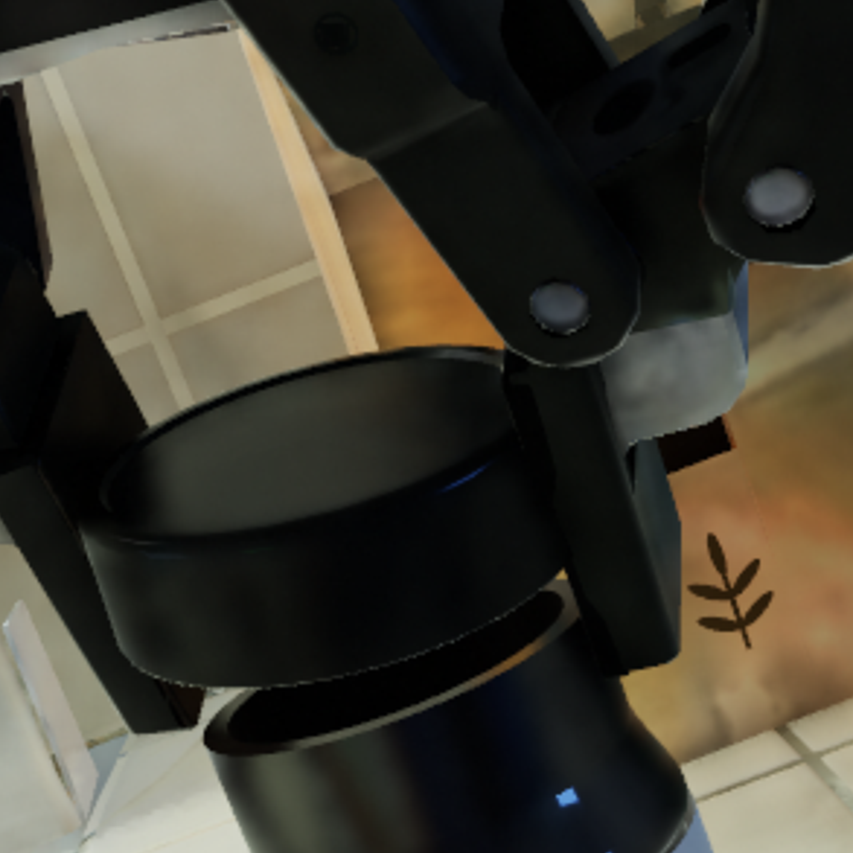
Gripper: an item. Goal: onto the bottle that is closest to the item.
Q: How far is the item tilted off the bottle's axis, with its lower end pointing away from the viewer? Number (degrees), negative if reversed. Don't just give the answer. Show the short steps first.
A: If it were straight, the item would be seen about 79° from end-on
It's seen about 68° from end-on
Its upper end leans 79 - 68 = 11° toward the viewer, so its lower end points away from the viewer
Answer: 11

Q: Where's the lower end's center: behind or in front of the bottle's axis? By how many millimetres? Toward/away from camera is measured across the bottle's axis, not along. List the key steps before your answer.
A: Lower end at (351, 573), bottle at (394, 662)
Gap along the axis ≈ 10.7 mm
Pushed straight on, it lands at (392, 677)
Its miss has a component of 13.2 px toward the viewer
Scale that way ≈ 2.58 px/mm
Offset = 13.2 / 2.58 = 5.1 mm
Answer: in front, 5.1 mm
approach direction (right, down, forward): [0.35, 0.90, 0.27]
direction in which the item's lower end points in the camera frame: [0.24, 0.87, 0.44]
